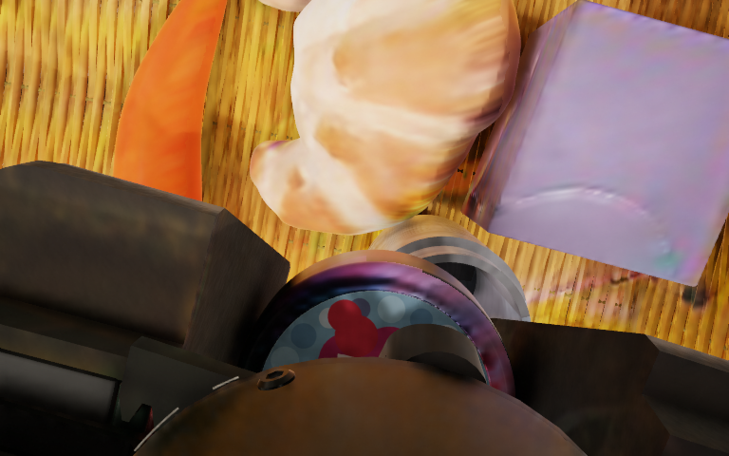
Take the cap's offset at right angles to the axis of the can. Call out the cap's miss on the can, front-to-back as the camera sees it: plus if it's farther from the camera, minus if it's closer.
-5 mm
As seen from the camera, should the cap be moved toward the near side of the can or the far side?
far
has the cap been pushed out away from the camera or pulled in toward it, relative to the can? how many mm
pulled in toward the camera, 5 mm
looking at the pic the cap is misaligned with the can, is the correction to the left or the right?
to the right
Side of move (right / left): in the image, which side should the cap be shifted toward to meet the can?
Right
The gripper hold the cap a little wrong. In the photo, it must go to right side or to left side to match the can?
Right side
